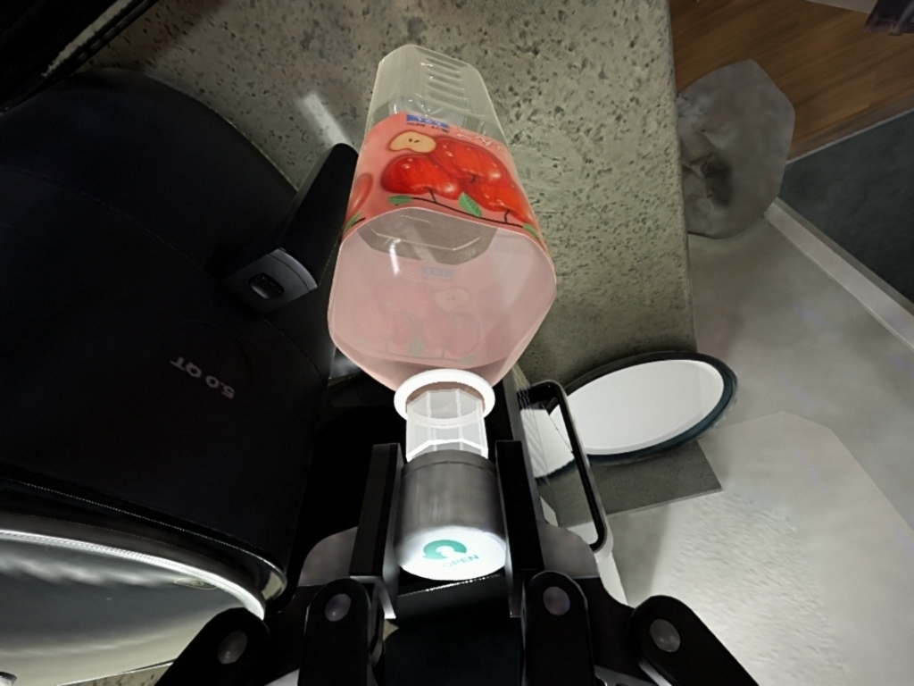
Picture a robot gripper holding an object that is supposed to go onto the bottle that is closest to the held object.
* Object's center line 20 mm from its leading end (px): (450, 552)
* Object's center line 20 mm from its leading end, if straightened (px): (455, 556)
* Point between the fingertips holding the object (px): (449, 463)
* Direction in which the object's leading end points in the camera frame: [-0.01, -0.61, 0.79]
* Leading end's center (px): (450, 483)
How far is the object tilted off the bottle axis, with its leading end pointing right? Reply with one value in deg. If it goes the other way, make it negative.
+3
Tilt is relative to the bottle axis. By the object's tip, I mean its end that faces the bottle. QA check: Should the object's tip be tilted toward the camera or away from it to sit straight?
The tip should be tilted 10° toward the camera.
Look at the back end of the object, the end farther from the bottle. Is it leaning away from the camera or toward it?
Toward it
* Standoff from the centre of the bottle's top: 5.2 mm
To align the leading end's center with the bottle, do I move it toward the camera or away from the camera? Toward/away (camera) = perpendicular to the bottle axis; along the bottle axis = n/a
Toward
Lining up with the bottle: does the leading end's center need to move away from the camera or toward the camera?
Toward
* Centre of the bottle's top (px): (448, 460)
